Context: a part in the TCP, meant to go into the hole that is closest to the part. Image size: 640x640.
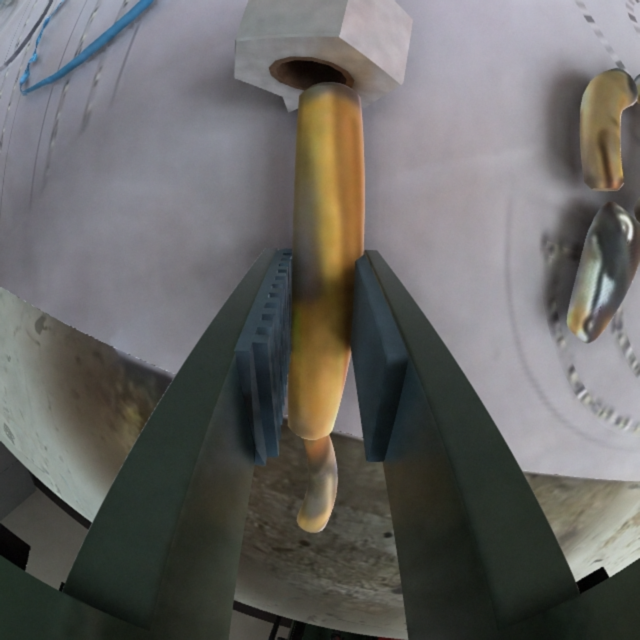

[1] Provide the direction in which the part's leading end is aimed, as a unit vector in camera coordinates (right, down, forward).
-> [0.05, -0.96, -0.28]
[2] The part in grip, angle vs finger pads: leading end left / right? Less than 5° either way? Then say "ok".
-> ok
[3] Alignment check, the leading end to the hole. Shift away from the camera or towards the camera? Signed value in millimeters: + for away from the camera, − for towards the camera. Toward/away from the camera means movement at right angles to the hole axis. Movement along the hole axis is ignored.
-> -4.3
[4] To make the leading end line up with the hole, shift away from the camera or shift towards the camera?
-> towards
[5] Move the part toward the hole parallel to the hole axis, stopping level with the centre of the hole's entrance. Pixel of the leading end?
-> (331, 86)
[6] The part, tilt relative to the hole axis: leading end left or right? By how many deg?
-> 7.3° left
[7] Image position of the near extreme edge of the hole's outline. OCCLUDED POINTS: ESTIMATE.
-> (313, 61)
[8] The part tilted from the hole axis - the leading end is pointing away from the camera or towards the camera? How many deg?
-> 2.0° away
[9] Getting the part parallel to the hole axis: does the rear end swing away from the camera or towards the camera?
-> away
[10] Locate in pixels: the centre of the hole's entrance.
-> (311, 76)
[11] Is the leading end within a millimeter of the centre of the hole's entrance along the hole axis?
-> yes
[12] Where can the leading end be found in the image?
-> (331, 89)
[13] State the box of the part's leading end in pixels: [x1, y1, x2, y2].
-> [305, 78, 356, 99]
